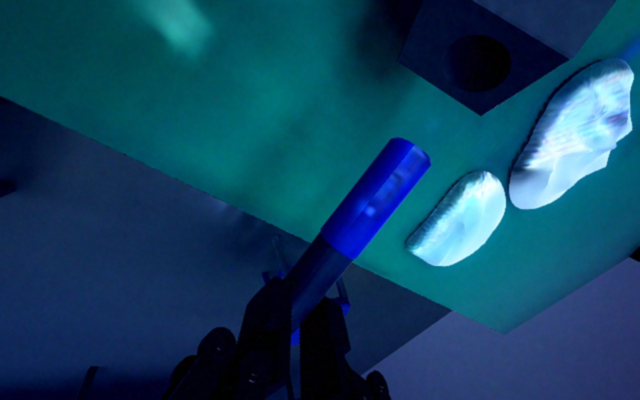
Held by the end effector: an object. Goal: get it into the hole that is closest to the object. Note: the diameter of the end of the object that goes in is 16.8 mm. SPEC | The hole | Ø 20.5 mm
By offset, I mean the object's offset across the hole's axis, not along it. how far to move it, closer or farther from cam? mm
closer, 4.5 mm

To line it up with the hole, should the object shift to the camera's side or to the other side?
the camera's side

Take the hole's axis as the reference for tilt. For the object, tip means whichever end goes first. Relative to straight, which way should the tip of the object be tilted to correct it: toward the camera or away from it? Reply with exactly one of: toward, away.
away

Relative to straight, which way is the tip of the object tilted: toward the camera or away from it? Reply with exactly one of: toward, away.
toward

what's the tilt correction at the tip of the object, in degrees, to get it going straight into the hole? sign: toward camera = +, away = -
-10°
